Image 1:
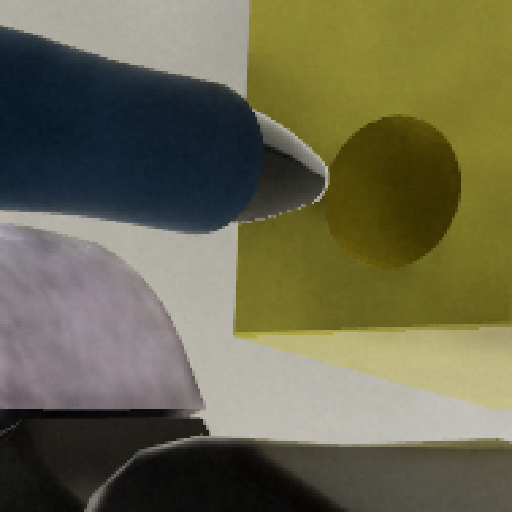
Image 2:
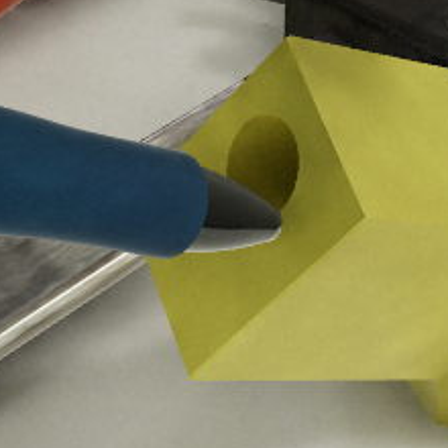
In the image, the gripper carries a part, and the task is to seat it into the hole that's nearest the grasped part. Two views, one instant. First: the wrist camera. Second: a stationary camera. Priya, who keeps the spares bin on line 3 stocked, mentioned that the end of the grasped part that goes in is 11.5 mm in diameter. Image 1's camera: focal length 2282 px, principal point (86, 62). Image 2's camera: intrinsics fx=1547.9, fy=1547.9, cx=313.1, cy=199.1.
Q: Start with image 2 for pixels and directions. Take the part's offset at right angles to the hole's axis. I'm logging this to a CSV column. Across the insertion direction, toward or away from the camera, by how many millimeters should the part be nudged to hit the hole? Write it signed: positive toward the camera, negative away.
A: -3.4
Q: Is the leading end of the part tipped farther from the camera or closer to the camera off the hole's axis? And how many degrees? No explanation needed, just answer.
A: farther, 4°
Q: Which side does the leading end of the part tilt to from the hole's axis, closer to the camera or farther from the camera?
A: farther
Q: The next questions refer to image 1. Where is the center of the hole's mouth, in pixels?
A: (391, 191)
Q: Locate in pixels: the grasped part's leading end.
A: (308, 179)
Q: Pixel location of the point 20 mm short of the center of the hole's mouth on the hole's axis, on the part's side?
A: (251, 135)
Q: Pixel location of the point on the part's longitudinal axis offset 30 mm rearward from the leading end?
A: (84, 134)
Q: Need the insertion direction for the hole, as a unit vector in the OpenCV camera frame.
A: [0.60, 0.24, 0.76]
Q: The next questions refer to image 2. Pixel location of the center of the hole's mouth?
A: (261, 167)
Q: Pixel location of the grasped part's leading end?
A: (270, 224)
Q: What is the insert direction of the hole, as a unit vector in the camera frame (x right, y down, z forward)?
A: [0.72, 0.08, 0.69]
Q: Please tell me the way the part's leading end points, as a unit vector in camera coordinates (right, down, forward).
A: [0.65, 0.15, 0.74]
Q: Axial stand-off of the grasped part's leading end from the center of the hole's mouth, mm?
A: 0.9 mm
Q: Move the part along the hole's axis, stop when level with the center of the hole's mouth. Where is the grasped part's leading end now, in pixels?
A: (276, 224)
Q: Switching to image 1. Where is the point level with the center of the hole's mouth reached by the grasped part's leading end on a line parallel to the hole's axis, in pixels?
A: (314, 181)
